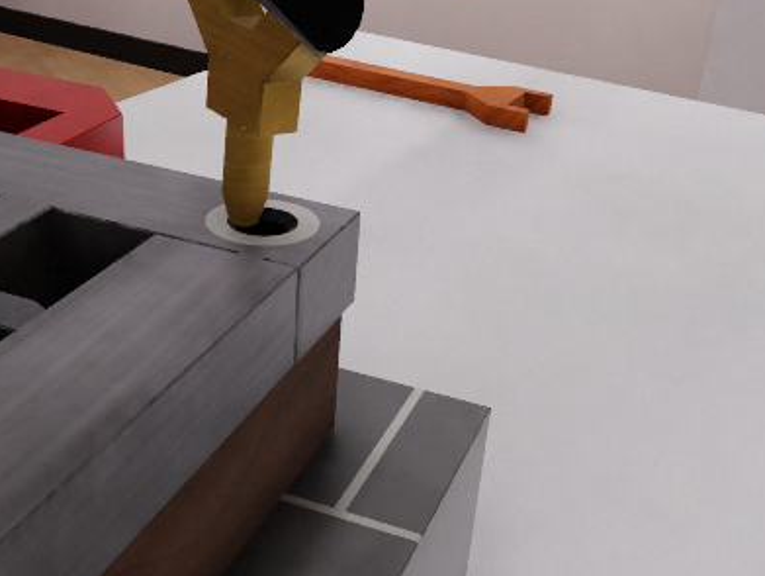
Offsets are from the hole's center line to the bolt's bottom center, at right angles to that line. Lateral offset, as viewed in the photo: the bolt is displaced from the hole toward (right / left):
Left
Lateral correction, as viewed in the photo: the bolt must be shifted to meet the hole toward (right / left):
Right
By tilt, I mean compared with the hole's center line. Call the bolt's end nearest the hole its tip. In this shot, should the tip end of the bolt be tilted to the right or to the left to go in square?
It should be tilted to the right.
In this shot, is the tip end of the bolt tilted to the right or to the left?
It's tilted to the left.
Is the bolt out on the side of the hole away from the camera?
No
